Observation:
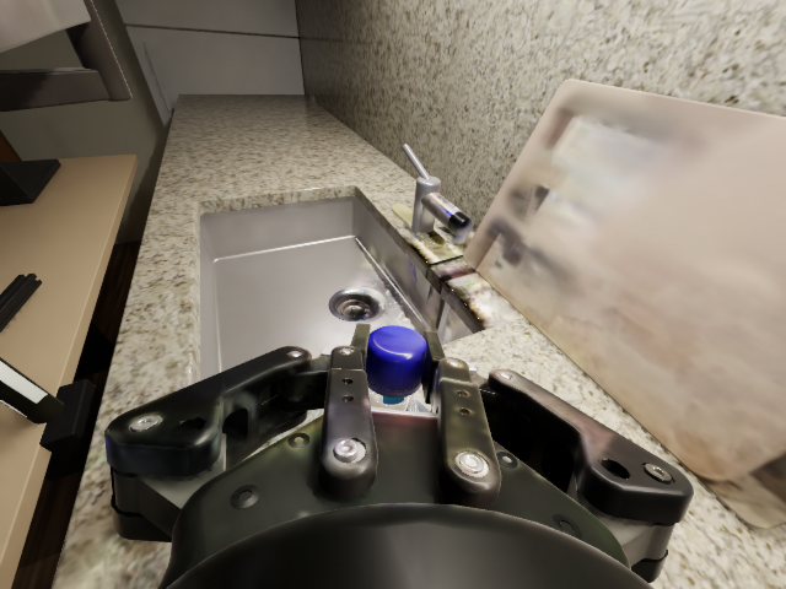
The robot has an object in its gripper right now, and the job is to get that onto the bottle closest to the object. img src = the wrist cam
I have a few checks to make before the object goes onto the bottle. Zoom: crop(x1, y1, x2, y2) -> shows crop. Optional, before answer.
crop(340, 300, 470, 430)
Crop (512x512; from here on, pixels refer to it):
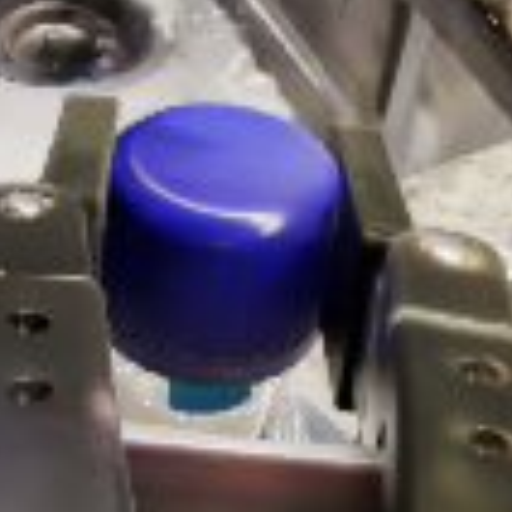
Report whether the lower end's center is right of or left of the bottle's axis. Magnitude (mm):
Right, 0.7 mm
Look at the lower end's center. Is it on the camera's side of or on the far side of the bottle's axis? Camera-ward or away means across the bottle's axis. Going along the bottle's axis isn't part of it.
Far side
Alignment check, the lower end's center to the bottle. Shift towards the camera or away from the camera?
Towards
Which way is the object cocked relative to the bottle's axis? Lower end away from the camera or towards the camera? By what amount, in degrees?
Towards, 16°
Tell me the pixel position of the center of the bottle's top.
(198, 339)
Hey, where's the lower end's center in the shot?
(207, 303)
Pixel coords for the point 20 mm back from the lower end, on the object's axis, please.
(221, 177)
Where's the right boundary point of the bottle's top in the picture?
(292, 351)
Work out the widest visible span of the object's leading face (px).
234 px
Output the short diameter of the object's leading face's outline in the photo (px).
157 px
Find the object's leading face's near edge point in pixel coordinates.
(197, 388)
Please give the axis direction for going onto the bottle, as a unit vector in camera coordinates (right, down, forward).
[-0.07, 0.75, 0.66]
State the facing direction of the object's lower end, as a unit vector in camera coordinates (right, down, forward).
[-0.09, 0.90, 0.43]
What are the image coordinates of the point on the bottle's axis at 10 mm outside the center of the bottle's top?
(203, 296)
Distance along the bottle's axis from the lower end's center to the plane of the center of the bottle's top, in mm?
6.0 mm
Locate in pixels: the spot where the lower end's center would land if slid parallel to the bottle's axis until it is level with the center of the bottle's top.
(204, 328)
